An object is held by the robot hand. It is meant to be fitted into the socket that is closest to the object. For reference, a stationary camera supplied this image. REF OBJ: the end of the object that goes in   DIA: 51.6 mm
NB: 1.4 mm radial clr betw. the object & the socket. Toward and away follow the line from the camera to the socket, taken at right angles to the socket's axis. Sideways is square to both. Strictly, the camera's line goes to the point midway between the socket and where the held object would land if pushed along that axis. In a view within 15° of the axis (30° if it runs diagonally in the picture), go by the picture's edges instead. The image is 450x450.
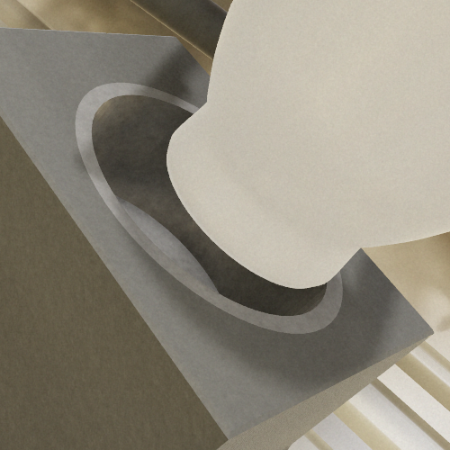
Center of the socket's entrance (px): (211, 195)
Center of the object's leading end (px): (246, 207)
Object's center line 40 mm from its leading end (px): (409, 49)
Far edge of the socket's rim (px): (252, 155)
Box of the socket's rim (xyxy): [92, 94, 326, 315]
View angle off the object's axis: 63°
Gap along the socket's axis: 6.5 mm
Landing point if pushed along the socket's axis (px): (223, 230)
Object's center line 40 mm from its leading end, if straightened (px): (405, 45)
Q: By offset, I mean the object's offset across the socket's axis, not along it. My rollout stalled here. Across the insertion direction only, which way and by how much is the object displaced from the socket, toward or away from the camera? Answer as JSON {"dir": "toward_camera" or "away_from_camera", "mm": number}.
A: {"dir": "toward_camera", "mm": 6.8}
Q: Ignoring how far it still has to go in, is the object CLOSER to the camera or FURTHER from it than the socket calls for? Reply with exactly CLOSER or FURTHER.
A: CLOSER
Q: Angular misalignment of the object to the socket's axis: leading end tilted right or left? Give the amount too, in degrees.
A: Left, 1°
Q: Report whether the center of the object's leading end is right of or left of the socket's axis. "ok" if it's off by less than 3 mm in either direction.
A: Right
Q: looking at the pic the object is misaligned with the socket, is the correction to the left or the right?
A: to the left
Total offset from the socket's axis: 9.0 mm
